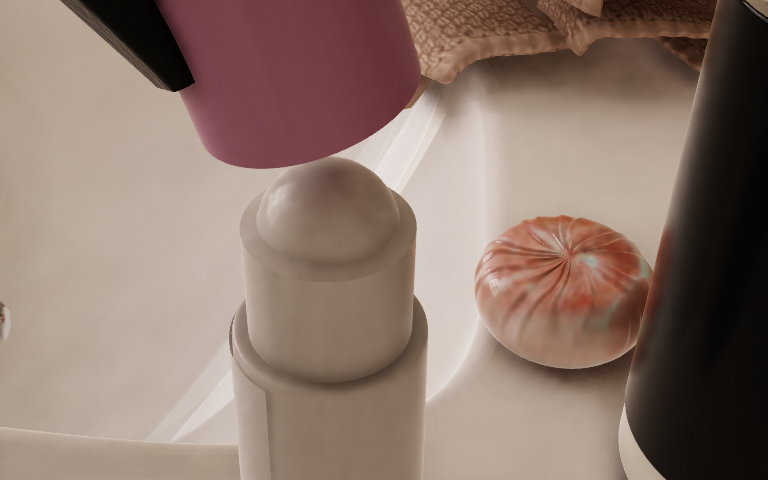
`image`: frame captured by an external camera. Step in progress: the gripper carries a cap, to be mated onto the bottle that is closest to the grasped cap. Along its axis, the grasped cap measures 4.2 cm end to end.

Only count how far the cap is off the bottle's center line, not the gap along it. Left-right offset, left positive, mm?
2.7 mm

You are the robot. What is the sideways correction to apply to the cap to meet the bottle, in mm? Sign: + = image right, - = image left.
+2.7 mm

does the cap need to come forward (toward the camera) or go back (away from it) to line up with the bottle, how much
forward, 2.0 mm

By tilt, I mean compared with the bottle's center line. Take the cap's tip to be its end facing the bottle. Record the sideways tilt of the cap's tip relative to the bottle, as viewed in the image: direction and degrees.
Right, 16°

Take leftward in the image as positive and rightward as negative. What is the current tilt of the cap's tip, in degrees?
-16°

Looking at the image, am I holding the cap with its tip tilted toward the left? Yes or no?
No
